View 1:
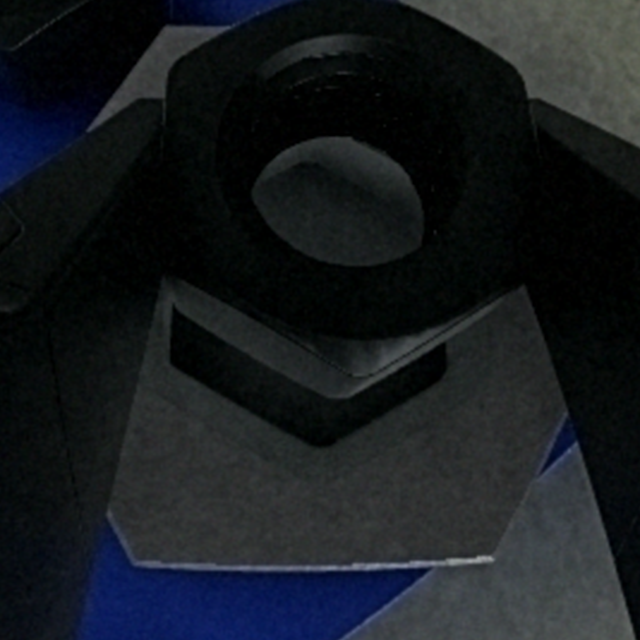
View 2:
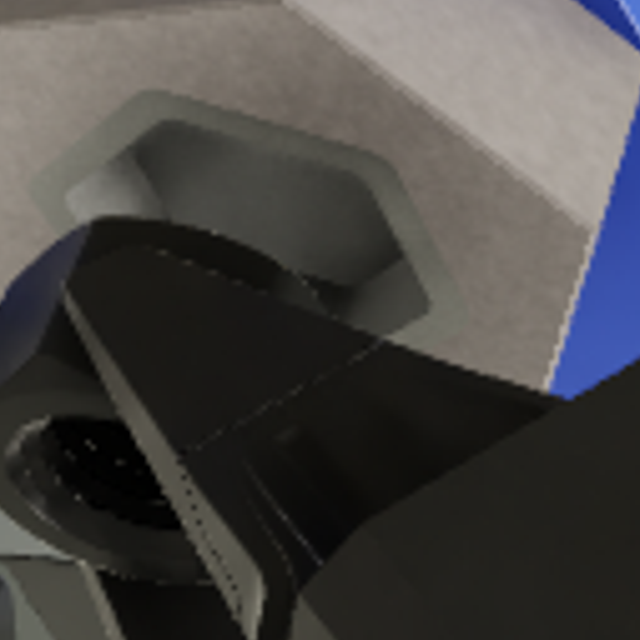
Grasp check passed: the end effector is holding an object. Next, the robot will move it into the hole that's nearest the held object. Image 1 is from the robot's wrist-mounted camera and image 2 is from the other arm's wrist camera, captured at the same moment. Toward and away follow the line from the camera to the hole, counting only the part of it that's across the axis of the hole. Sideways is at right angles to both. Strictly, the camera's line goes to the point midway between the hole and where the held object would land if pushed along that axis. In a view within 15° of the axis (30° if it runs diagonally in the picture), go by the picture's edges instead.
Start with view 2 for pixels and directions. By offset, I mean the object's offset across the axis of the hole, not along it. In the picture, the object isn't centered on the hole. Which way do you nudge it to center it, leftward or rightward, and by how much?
Rightward, 3.4 mm
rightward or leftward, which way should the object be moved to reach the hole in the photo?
rightward
